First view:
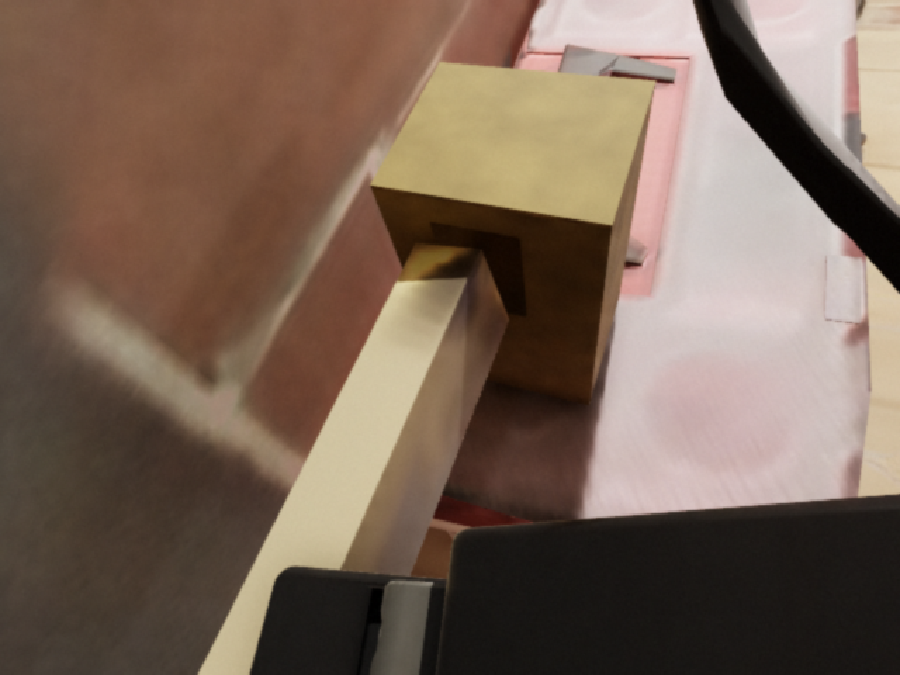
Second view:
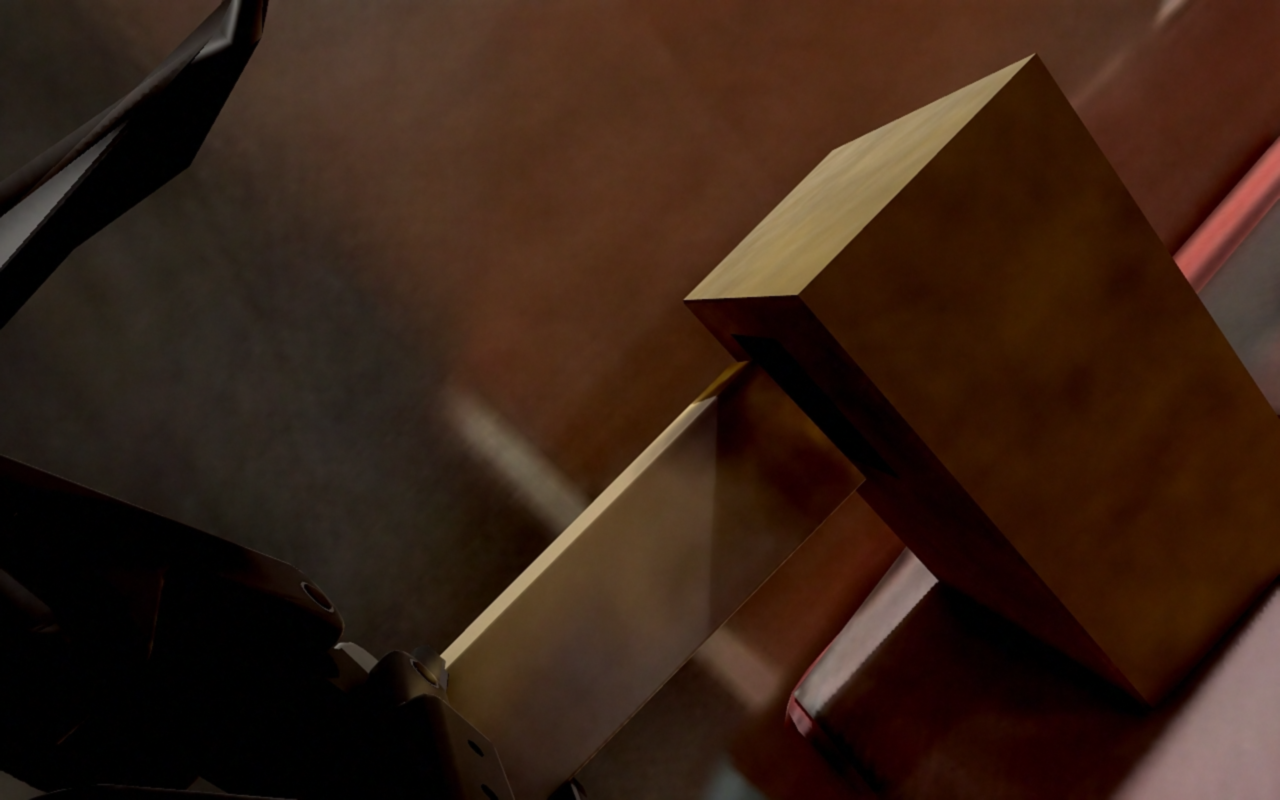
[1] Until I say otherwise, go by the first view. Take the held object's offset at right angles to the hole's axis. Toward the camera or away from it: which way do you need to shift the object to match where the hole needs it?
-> Toward

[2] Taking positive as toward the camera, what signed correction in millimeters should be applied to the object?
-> +3 mm

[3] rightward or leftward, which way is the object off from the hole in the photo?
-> leftward

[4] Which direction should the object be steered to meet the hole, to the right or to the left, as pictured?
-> It should be steered to the right.

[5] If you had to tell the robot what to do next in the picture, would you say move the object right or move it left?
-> I'd say move it right.

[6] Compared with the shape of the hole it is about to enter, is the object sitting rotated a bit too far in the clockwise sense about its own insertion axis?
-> No
